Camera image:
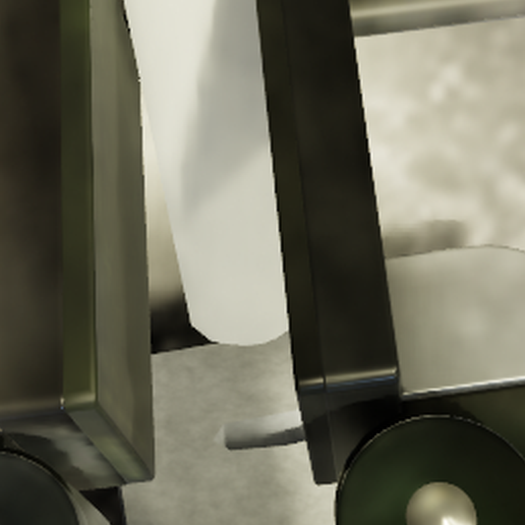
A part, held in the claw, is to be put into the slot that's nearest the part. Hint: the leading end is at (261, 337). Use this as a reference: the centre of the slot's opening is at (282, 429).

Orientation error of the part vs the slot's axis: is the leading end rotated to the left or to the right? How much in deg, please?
right, 6°
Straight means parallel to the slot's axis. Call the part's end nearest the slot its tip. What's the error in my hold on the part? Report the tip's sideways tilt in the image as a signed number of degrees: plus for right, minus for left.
6°
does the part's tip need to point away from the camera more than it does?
no
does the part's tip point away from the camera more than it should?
yes
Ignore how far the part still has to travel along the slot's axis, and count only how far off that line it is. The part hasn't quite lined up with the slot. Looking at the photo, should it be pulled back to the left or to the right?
It should be pulled back to the right.
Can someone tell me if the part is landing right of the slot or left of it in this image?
It's landing left of it.
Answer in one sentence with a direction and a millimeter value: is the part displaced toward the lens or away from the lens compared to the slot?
It is displaced 2.6 mm toward the lens.
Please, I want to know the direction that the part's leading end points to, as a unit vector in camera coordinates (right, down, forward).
[0.10, 0.62, 0.78]
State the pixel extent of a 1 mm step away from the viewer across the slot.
6.9
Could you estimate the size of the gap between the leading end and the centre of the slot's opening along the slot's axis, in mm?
19.0 mm
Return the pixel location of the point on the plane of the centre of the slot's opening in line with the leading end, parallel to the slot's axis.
(267, 448)
